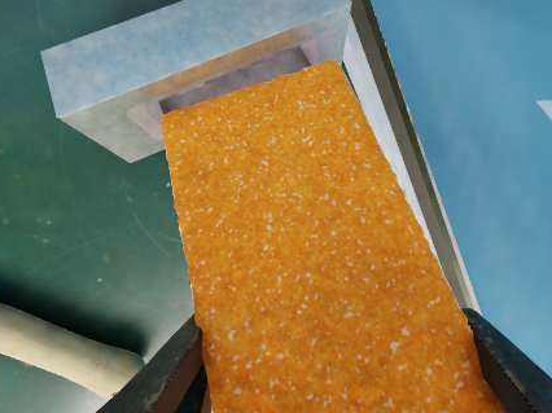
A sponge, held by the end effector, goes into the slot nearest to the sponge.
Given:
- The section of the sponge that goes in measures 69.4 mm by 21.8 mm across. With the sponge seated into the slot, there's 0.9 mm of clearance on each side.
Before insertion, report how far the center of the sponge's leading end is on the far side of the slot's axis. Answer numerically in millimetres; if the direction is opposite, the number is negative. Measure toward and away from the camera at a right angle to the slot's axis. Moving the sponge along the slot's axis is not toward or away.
-2.2

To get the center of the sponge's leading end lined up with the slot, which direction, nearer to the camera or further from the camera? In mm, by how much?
2.2 mm further

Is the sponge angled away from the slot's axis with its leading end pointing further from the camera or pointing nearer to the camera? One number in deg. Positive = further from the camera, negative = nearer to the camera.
5

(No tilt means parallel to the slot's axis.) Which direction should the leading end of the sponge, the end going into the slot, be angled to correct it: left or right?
left

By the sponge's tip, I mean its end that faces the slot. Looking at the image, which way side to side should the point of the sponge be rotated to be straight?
Left

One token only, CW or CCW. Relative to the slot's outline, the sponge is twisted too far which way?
CCW

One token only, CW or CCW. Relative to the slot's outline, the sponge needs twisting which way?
CW

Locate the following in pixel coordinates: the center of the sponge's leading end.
[255, 99]

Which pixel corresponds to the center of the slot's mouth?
[240, 87]

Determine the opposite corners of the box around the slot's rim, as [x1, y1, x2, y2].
[141, 36, 319, 134]

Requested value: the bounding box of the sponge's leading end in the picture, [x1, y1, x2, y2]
[161, 58, 336, 133]

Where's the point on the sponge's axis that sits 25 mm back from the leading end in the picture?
[273, 154]

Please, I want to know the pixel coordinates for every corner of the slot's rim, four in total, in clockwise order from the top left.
[141, 107], [319, 36], [317, 72], [168, 134]

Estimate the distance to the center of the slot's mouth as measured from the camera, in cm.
13.6 cm

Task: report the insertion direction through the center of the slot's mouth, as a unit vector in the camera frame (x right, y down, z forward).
[-0.43, -0.85, 0.30]

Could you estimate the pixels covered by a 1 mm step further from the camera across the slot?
1.4

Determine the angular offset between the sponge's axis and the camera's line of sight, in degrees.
54

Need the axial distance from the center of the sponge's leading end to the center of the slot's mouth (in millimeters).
9.2

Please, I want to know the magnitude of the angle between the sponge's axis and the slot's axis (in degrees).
8
